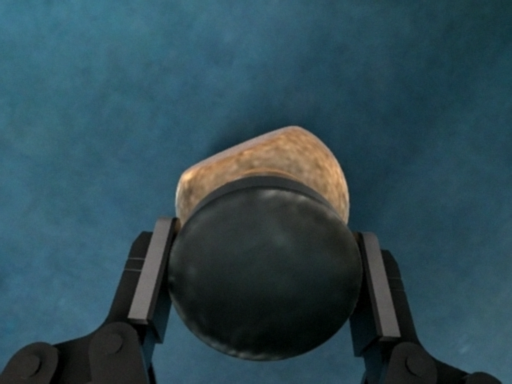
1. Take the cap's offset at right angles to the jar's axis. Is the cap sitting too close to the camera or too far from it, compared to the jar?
Too far
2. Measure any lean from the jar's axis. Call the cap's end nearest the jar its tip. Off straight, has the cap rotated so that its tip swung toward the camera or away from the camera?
Toward the camera
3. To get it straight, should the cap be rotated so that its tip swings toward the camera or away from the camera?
Away from the camera
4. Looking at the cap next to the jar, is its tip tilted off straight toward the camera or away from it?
Its tip is tilted off toward the camera.
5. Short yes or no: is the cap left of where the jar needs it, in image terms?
Yes
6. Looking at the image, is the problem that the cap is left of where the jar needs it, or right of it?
It's left of it.
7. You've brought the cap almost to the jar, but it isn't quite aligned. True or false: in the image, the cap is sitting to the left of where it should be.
True
